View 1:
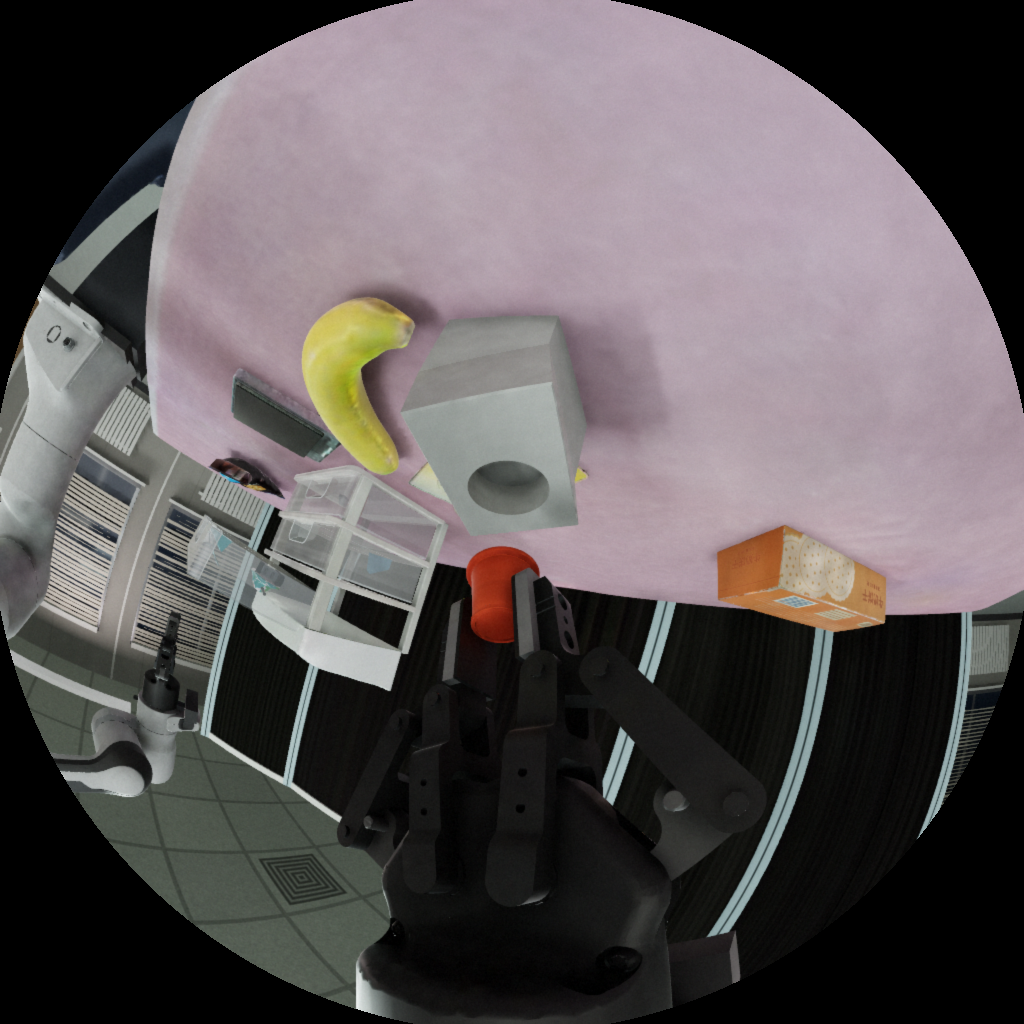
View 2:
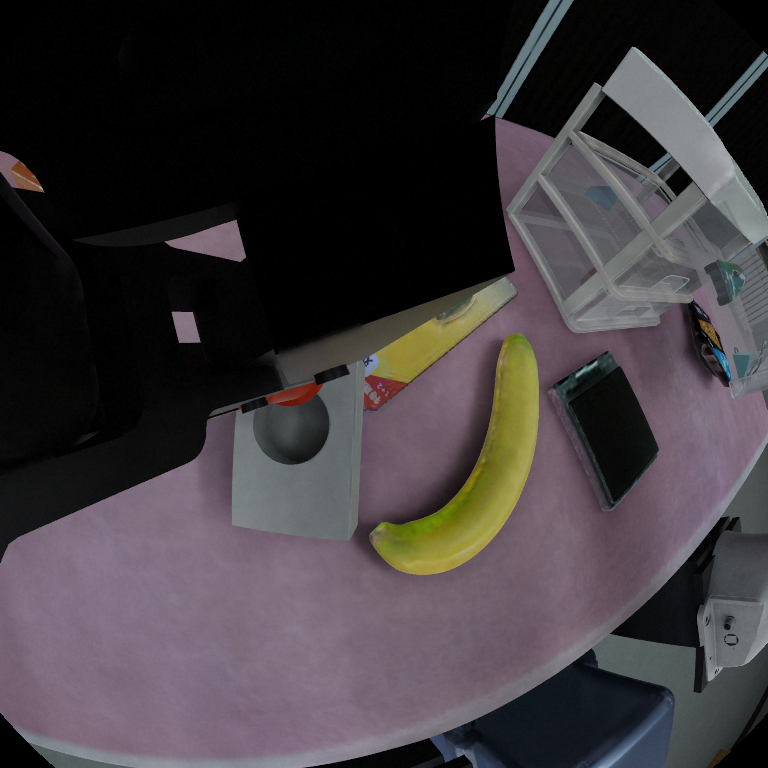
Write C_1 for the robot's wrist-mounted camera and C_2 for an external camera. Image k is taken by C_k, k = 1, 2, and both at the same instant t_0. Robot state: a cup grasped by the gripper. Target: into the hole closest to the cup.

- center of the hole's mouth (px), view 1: (508, 490)
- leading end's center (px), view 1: (502, 573)
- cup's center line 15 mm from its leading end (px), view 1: (501, 599)
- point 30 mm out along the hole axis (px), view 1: (504, 551)
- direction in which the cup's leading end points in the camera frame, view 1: [0.02, -0.56, 0.83]
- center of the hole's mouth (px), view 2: (289, 423)
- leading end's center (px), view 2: (286, 361)
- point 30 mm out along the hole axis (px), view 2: (262, 420)
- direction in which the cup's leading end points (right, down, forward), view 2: [0.16, -0.16, 0.97]
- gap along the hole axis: 27.8 mm
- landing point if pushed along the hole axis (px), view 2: (307, 375)
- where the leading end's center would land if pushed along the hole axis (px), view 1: (506, 520)

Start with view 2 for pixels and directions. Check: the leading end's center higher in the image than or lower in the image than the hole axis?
higher

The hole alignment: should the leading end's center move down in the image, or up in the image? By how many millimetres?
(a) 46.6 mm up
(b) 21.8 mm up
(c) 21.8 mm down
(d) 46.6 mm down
c

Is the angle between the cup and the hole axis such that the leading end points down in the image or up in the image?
up
